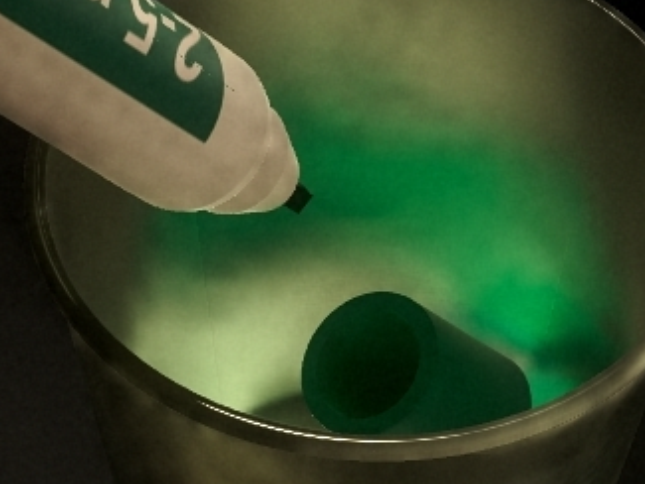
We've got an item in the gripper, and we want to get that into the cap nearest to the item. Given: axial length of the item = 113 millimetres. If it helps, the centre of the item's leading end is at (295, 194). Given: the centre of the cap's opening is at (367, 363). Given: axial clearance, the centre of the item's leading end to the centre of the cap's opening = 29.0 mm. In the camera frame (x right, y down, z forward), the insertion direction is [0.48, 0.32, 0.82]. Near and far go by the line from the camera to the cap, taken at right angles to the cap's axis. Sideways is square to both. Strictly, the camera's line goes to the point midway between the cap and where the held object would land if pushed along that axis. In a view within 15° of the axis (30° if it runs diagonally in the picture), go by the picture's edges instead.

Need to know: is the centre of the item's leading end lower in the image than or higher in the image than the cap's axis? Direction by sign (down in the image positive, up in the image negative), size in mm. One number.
-9.7
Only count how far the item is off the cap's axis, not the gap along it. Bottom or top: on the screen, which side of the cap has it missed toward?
top
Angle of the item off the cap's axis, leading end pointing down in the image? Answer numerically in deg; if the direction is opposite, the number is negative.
-2
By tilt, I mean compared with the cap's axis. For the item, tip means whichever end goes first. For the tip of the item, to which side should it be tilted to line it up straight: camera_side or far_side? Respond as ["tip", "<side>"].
["tip", "camera_side"]
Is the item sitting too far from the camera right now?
No
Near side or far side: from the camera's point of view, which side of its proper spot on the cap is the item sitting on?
Near side
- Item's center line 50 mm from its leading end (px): (39, 30)
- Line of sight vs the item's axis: 34°
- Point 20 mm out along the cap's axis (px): (276, 298)
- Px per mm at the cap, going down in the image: 9.5
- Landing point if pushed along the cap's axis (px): (428, 293)
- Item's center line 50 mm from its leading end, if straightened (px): (37, 1)
